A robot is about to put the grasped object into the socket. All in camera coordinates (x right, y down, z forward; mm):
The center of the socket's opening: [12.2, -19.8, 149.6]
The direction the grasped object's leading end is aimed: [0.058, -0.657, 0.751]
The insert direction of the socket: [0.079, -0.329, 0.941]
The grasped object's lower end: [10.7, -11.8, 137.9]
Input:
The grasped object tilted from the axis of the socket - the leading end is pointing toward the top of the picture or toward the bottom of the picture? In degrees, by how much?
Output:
up, 21.9°

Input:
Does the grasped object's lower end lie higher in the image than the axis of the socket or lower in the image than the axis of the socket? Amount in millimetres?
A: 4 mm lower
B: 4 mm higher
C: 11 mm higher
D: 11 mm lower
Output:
A

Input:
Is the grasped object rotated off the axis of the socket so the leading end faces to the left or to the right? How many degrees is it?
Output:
left, 0.9°

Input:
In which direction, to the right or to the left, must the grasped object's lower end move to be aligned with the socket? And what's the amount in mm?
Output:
0 mm
